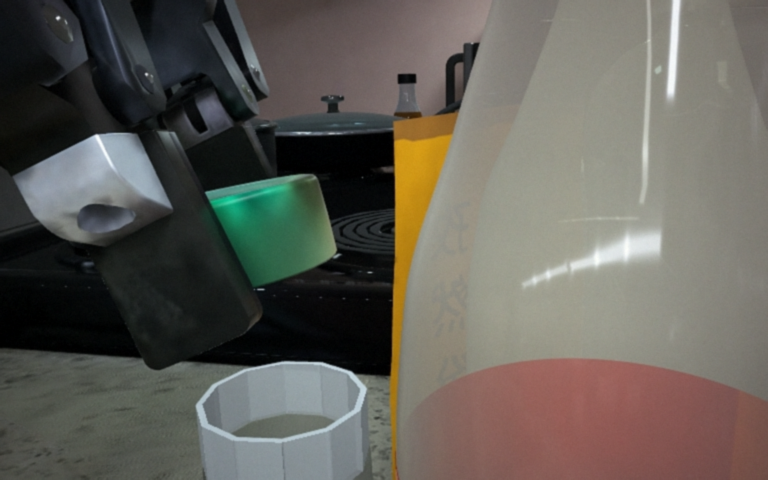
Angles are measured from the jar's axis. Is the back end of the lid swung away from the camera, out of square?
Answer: Yes

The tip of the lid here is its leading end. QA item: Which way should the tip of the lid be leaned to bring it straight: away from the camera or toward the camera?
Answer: The tip should be leaned 6° away from the camera.

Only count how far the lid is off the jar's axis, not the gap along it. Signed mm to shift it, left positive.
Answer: -6.8 mm

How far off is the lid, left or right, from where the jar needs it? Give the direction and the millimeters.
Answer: 6.8 mm left

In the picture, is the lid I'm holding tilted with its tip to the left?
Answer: No

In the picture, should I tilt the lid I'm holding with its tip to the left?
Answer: Yes

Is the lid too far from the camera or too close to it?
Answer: Too far from the camera, by 4.7 mm.

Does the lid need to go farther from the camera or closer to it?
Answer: Closer to the camera, by 4.7 mm.

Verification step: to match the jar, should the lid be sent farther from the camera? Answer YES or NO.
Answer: NO
